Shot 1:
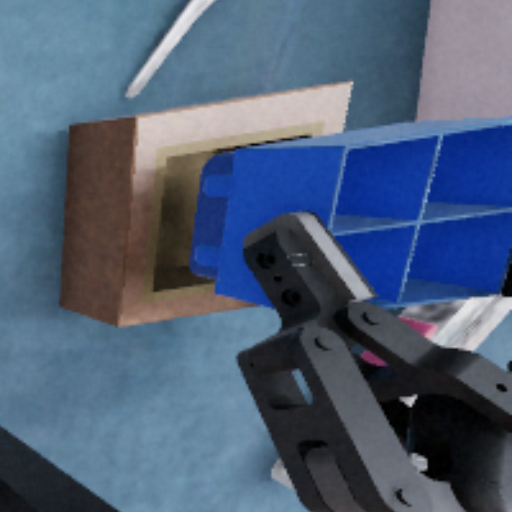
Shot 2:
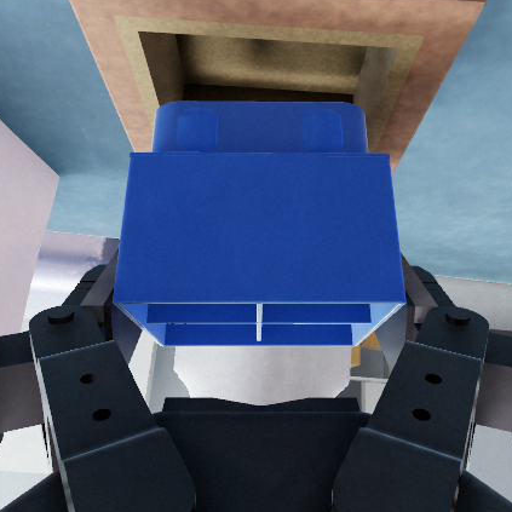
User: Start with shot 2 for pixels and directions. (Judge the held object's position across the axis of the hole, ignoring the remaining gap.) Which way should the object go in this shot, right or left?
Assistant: It should go right.
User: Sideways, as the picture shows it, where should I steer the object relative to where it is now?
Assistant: Further right
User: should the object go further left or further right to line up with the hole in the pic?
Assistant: further right
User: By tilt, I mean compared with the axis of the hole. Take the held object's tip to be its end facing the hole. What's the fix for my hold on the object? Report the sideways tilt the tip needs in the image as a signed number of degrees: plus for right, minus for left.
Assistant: 4°
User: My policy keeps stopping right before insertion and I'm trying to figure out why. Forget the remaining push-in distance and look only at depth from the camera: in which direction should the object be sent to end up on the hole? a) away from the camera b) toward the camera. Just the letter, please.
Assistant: b
